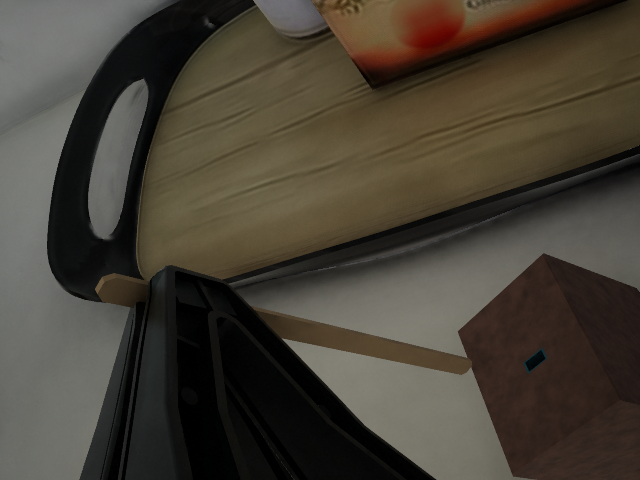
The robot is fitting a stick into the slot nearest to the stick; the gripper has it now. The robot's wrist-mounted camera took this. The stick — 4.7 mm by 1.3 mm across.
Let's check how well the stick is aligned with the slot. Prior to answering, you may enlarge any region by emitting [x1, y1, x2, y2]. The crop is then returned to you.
[350, 240, 590, 480]
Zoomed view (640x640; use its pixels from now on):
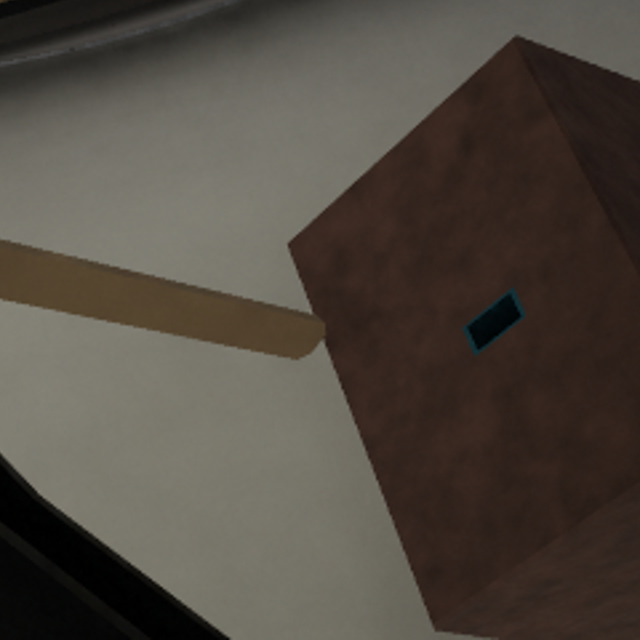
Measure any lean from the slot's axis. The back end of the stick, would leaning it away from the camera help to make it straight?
Yes
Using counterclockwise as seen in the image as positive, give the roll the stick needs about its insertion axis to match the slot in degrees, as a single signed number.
-18
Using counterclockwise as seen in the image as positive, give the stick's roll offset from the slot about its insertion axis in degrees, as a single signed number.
18
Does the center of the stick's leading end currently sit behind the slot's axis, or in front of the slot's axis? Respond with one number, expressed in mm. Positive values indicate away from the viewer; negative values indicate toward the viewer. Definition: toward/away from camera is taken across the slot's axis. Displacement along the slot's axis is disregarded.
3.5
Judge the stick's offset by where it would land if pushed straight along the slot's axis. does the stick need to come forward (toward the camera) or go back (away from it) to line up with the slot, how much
forward, 3.5 mm
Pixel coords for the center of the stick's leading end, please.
(314, 339)
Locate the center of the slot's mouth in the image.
(493, 322)
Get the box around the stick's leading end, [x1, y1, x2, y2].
[296, 316, 333, 361]
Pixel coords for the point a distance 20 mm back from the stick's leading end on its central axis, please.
(201, 314)
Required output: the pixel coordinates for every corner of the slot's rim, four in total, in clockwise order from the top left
(467, 327), (509, 292), (521, 316), (478, 350)
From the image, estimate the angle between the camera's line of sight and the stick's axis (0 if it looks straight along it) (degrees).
31
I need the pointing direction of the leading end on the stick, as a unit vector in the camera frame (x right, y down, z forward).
[0.67, 0.24, 0.70]
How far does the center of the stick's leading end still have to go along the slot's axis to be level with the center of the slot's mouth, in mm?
20.3 mm
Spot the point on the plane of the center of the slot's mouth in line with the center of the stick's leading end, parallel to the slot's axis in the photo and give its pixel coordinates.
(456, 373)
